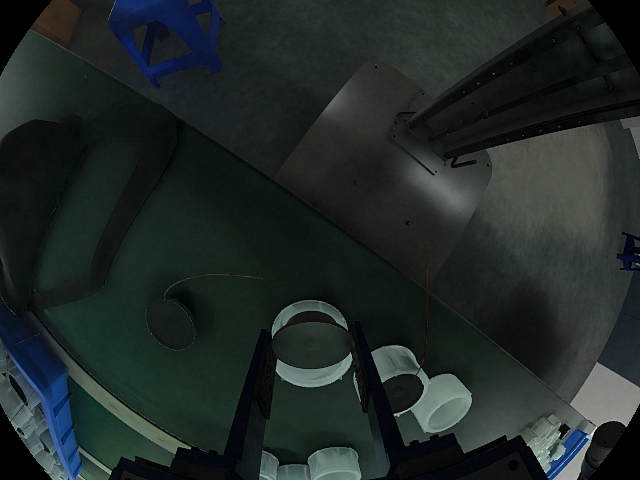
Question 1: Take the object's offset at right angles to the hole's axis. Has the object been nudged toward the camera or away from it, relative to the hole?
Toward it
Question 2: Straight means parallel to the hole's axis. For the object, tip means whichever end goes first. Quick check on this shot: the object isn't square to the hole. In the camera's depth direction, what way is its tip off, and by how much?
Toward the camera, 21°
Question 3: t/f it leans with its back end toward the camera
false
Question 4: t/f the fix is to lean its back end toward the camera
true
